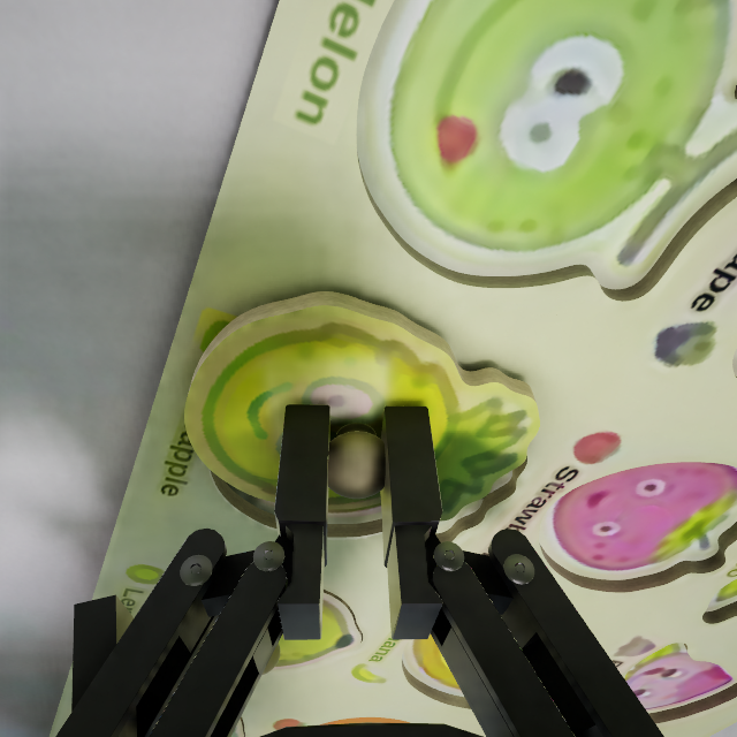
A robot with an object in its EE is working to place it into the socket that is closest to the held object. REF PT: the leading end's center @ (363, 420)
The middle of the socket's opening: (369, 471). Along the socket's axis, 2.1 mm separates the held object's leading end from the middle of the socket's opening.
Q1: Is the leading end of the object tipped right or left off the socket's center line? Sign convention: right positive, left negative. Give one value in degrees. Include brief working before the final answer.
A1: Leading end at (363, 420)
10 mm back along its center line: (365, 461)
If it were straight, that would be at (366, 460)
The difference has a component of 0.9 px left
At about 5.74 px/mm, that's 0.9 / 5.74 = 0.2 mm
Its rear end leans asin(0.2 / 10) = 1° that way, so its leading end points right
Answer: 1

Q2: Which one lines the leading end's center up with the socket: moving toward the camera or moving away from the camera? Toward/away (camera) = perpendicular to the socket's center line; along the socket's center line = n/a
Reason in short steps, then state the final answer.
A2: Leading end at (363, 420), socket at (369, 471)
Gap along the axis ≈ 2.1 mm
Pushed straight in, it lands at (363, 412)
Its miss has a component of 58.9 px toward the camera
Scale that way ≈ 3.5 px/mm
Offset = 58.9 / 3.5 = 16.8 mm
Answer: away

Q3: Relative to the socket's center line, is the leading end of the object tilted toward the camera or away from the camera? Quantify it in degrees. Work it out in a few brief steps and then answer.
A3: If it were straight, the object would be seen about 45° from end-on
It's seen about 46° from end-on
Its rear end leans 46 - 45 = 1° away from the camera, so its leading end points toward the camera
Answer: toward, 1 degree

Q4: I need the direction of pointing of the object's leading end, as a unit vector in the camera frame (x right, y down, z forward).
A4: [-0.03, -0.65, 0.75]

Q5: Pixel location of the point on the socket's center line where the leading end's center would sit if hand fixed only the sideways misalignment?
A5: (369, 478)

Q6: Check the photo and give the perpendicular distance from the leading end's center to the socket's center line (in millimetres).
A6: 16.9 mm
